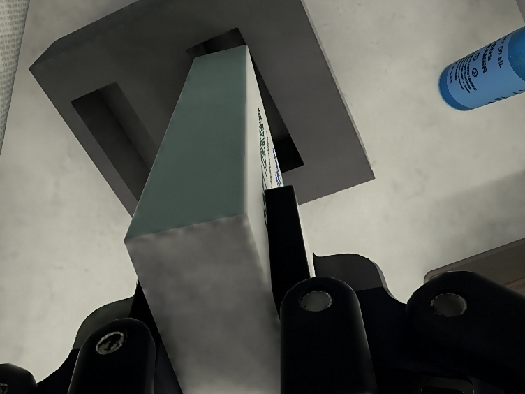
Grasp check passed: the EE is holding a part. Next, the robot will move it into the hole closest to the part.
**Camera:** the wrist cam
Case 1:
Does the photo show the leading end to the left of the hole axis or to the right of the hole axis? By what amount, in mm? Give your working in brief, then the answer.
Leading end at (242, 131), hole at (248, 110)
Gap along the axis ≈ 13.5 mm
Pushed straight in, it lands at (243, 114)
Its miss has a component of 4.4 px to the left
Scale that way ≈ 2.49 px/mm
Offset = 4.4 / 2.49 = 1.8 mm
So: 1.8 mm left

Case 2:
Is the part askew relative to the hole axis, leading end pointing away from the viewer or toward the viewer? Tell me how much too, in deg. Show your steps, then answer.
If it were straight, the part would be seen about 29° from end-on
It's seen about 22° from end-on
Its rear end leans 29 - 22 = 7° toward the viewer, so its leading end points away from the viewer
So: 7° away

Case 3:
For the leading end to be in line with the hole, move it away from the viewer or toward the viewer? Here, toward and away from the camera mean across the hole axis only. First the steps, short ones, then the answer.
Leading end at (242, 131), hole at (248, 110)
Gap along the axis ≈ 13.5 mm
Pushed straight in, it lands at (243, 114)
Its miss has a component of 4.7 px away from the viewer
Scale that way ≈ 2.21 px/mm
Offset = 4.7 / 2.21 = 2.1 mm
So: Toward

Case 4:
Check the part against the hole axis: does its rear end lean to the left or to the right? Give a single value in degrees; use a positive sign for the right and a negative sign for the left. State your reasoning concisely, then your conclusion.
Leading end at (242, 131)
50 mm back along its center line: (241, 193)
If it were straight, that would be at (239, 213)
The difference has a component of 1.4 px to the right
At about 3.36 px/mm, that's 1.4 / 3.36 = 0.4 mm
Its rear end leans asin(0.4 / 50) = 0° that way
So: 0

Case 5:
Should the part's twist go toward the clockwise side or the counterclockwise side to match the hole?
counterclockwise

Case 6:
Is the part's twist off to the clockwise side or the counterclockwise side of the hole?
clockwise

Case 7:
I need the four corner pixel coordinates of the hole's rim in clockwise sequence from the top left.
(185, 49), (237, 26), (304, 165), (257, 182)

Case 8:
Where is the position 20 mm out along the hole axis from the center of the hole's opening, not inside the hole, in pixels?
(247, 135)

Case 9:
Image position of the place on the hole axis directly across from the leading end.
(247, 126)

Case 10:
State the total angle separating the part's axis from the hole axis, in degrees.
8
